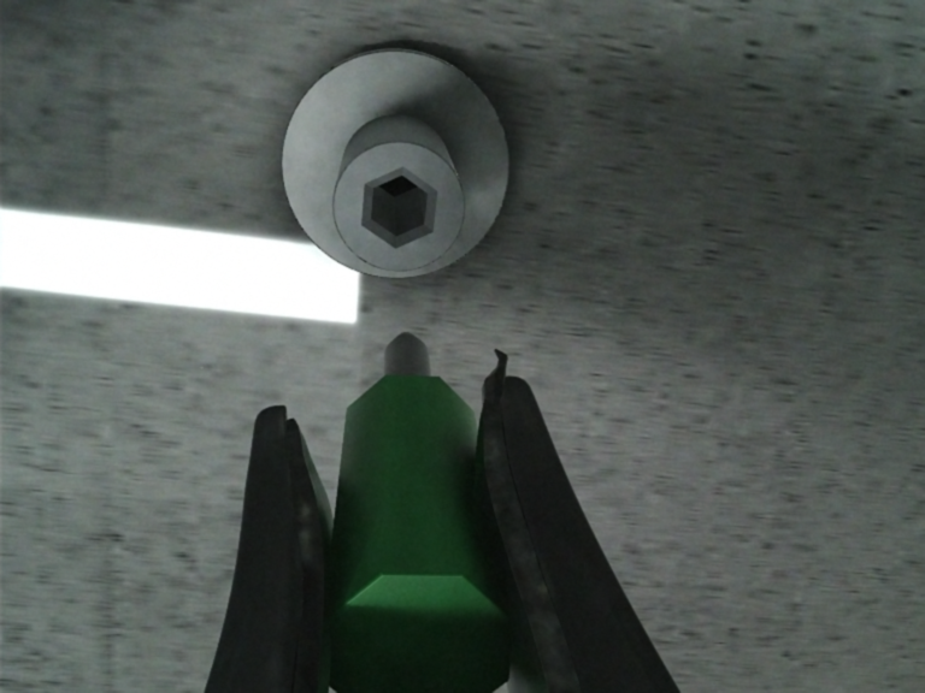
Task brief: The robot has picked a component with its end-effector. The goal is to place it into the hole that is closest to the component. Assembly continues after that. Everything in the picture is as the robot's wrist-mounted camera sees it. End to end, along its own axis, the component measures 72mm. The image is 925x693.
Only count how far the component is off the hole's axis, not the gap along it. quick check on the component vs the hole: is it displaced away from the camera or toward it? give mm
away from the camera, 19.1 mm
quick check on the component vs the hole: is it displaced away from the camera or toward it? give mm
away from the camera, 19.1 mm
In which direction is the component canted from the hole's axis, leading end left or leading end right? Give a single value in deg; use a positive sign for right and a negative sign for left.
1
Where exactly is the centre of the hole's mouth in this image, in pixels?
(399, 208)
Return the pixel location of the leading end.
(406, 340)
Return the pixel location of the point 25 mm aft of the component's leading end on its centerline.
(408, 408)
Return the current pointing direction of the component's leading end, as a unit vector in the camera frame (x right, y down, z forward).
[-0.08, -0.37, 0.93]
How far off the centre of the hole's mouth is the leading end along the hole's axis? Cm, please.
Can't tell exactly when looking along the axis: about 0.90 to 2.40 cm. A side view would settle it.
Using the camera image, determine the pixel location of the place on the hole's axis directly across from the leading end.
(400, 224)
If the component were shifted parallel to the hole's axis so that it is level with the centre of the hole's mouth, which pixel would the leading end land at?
(404, 317)
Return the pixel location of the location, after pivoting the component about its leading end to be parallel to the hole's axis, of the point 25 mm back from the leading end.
(410, 408)
